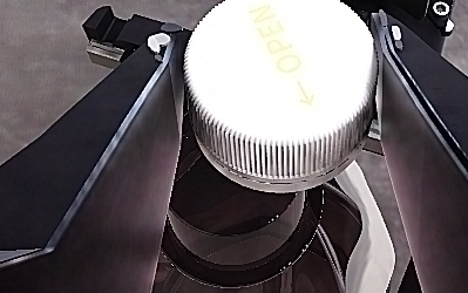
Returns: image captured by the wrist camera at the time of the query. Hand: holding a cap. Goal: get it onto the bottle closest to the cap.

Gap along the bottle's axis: 5.2 mm
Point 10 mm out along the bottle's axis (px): [226, 132]
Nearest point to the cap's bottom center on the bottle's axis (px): [228, 146]
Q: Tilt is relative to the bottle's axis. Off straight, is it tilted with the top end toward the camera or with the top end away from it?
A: Top away
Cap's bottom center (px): [282, 108]
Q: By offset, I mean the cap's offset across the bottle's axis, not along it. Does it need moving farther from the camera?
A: No.
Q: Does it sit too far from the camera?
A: Yes.
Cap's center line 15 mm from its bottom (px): [281, 55]
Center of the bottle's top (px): [231, 160]
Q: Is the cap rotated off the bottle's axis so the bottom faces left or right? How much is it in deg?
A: Left, 1°
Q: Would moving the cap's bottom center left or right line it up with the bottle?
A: Left
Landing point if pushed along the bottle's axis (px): [282, 123]
